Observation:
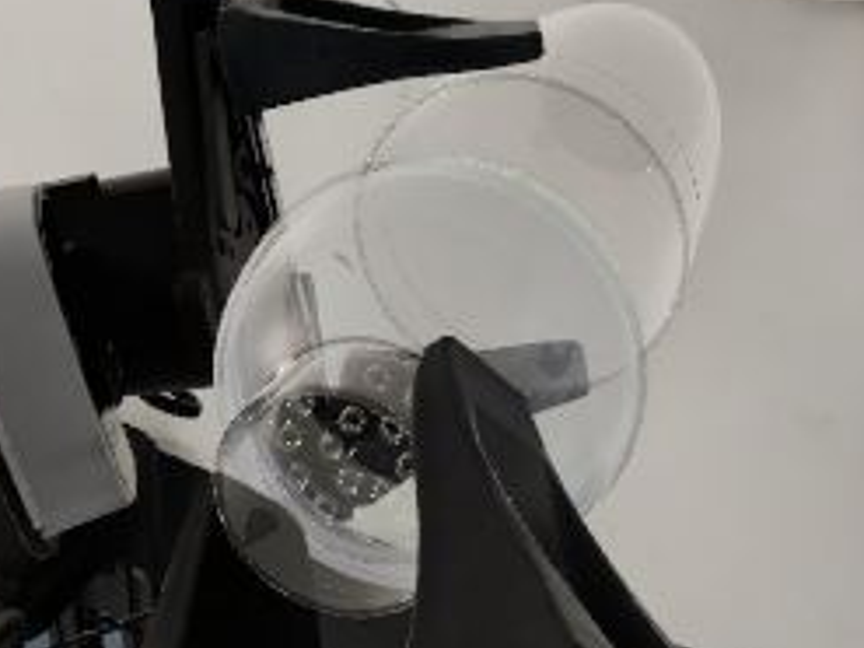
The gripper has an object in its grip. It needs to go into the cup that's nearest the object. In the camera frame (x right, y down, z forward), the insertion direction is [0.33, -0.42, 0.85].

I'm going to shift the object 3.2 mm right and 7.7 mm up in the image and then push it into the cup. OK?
Not yet. Swing the object's back end 5° left and 10° down in the image, pivoting on its leading end. Then make that move, and slide it straight in.
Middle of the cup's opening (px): (514, 244)
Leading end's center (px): (452, 341)
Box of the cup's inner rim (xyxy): [359, 80, 682, 390]
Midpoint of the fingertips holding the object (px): (350, 445)
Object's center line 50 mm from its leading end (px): (383, 436)
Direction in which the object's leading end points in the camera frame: [0.24, -0.27, 0.93]
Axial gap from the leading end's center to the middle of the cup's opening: 37.1 mm
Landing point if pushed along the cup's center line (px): (501, 271)
